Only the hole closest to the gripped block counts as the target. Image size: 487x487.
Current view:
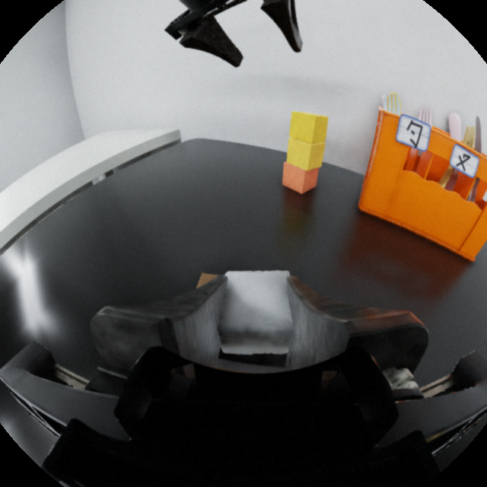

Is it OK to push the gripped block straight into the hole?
Not yet. Tilt the gripped block's rear end 6° to the near side, pivoting on its leading end. Roll it 8° clockwise, as seen from its rear end. Then slide it straight in.
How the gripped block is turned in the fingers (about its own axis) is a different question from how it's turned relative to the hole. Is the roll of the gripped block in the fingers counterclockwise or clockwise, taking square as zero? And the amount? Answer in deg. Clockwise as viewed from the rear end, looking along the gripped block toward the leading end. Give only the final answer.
0°
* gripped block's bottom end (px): [255, 326]
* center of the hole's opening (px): [255, 329]
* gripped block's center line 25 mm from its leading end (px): [255, 299]
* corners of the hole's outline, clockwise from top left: [228, 294], [293, 302], [288, 368], [211, 357]
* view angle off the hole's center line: 23°
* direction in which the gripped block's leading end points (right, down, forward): [0.04, 0.79, 0.61]
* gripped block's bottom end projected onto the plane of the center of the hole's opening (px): [255, 327]
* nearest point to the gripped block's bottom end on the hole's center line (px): [255, 328]
